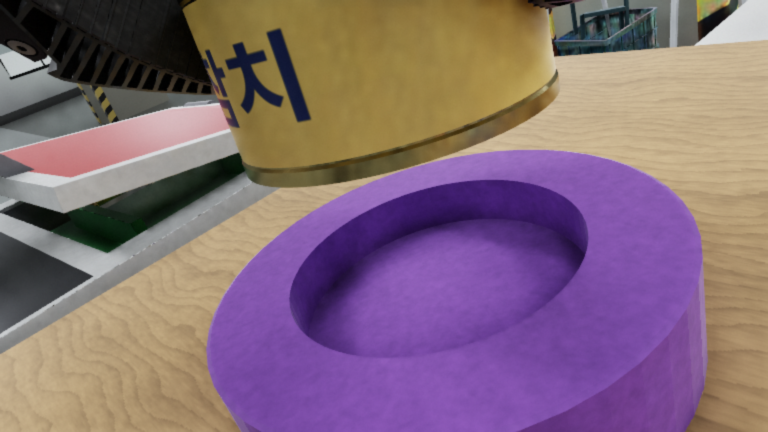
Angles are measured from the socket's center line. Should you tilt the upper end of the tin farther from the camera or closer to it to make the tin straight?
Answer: closer

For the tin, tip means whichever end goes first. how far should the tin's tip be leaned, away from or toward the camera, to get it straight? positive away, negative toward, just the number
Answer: +4°

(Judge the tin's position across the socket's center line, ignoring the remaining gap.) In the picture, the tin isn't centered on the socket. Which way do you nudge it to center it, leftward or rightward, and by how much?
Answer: Leftward, 2 mm

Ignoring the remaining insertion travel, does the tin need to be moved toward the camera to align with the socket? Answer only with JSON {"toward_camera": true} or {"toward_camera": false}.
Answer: {"toward_camera": true}
